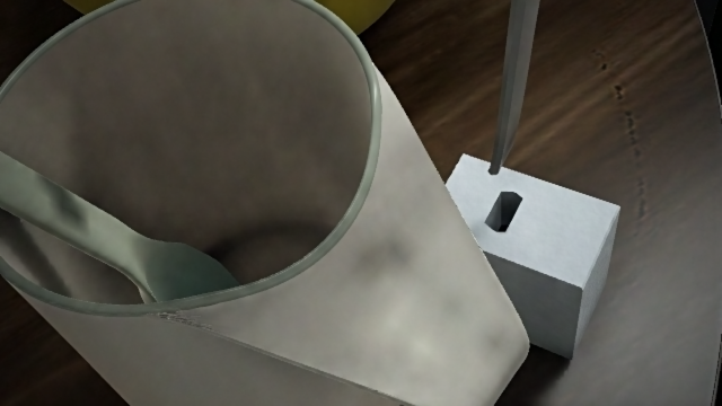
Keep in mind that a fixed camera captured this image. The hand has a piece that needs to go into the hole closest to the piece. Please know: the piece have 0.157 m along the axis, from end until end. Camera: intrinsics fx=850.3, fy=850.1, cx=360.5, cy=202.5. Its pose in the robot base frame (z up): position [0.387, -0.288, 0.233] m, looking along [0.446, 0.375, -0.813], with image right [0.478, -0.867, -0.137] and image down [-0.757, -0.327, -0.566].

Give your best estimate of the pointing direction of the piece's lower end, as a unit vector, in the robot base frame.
[0.03, 0.10, -0.99]
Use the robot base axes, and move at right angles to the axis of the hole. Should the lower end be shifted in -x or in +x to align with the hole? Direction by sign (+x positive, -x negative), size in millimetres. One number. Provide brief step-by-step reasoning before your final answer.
Move right ≈ 0.8 mm, along [0.40, -0.92, 0.00]
Move away from the camera ≈ -3.2 mm, along [0.92, 0.40, 0.00]
x: 0.8 × 0.4 + -3.2 × 0.92 = -2.6 mm
Answer: -2.6
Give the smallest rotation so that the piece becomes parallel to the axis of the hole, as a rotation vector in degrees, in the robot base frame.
[-6, 1, 0]
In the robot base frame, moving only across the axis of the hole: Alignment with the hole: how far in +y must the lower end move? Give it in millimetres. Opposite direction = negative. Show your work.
Move right ≈ 0.8 mm, along [0.40, -0.92, 0.00]
Move away from the camera ≈ -3.2 mm, along [0.92, 0.40, 0.00]
y: 0.8 × -0.92 + -3.2 × 0.4 = -2.0 mm
Answer: -2.0
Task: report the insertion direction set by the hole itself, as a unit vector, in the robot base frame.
[0.00, 0.00, -1.00]
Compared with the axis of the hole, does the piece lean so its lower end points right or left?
left
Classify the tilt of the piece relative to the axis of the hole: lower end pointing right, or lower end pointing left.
left
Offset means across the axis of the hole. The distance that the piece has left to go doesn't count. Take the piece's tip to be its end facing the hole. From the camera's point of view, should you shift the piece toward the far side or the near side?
The near side
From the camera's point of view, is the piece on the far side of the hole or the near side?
The far side
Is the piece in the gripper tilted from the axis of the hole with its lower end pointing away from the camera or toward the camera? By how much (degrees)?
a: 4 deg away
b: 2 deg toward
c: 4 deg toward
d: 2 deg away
a
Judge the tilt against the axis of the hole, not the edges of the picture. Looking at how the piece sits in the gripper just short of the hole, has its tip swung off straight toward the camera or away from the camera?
Its tip has swung 4° away from the camera.
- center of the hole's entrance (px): (503, 211)
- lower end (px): (499, 160)
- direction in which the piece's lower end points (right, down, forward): [0.06, 0.51, 0.86]
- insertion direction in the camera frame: [0.14, 0.57, 0.81]
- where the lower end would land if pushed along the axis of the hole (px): (500, 200)
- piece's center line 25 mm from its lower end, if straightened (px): (499, 89)
